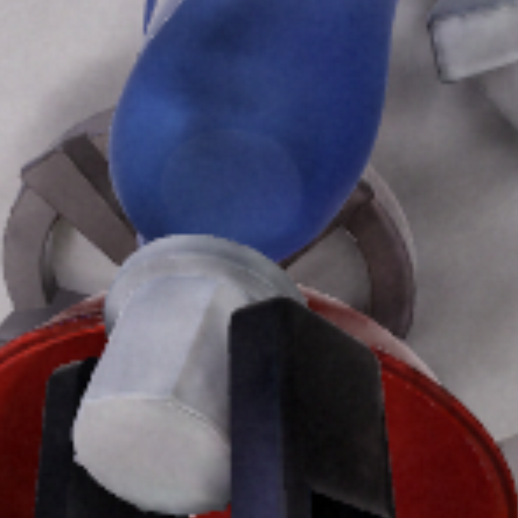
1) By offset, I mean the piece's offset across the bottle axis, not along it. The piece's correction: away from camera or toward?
Away from the camera.
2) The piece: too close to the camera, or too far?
Too close
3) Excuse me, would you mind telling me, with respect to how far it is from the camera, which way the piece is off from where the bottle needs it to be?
Too near the camera
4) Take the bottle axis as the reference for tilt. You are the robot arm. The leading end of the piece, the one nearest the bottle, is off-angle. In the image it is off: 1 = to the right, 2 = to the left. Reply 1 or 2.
1
